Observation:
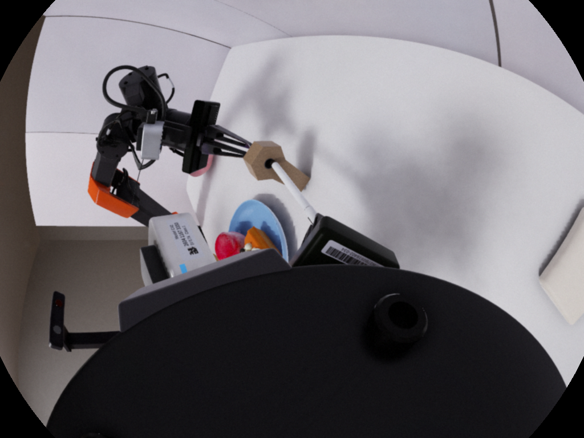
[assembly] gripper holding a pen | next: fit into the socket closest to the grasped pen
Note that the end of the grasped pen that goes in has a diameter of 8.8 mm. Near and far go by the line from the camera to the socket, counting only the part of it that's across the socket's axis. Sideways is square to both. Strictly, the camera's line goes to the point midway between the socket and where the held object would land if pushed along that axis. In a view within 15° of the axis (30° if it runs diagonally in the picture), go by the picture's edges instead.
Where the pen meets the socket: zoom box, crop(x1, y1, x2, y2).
crop(240, 100, 340, 200)
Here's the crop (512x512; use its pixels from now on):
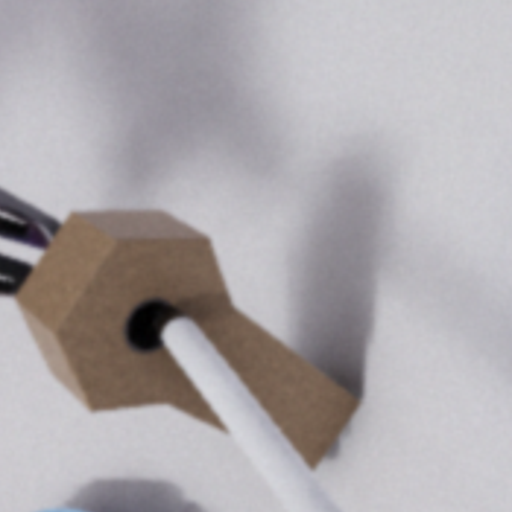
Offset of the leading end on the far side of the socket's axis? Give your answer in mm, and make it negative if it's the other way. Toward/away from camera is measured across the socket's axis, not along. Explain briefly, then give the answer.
Leading end at [164, 314], socket at [150, 325]
Gap along the axis ≈ 0.4 mm
Pushed straight in, it lands at [163, 313]
Its miss has a component of 2.5 px to the far side
Scale that way ≈ 3.26 px/mm
Offset = 2.5 / 3.26 = 0.8 mm
Final answer: +0.8
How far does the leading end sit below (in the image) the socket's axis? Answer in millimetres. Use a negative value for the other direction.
-4.3
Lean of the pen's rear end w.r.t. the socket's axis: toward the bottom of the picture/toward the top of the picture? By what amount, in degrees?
Down, 10°
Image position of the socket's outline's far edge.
[167, 338]
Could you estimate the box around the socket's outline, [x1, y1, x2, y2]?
[127, 301, 173, 349]
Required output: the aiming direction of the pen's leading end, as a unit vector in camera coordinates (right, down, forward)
[-0.45, -0.68, 0.58]
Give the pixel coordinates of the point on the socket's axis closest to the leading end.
[151, 326]
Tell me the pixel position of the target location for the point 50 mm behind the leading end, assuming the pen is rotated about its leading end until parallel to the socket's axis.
[280, 399]
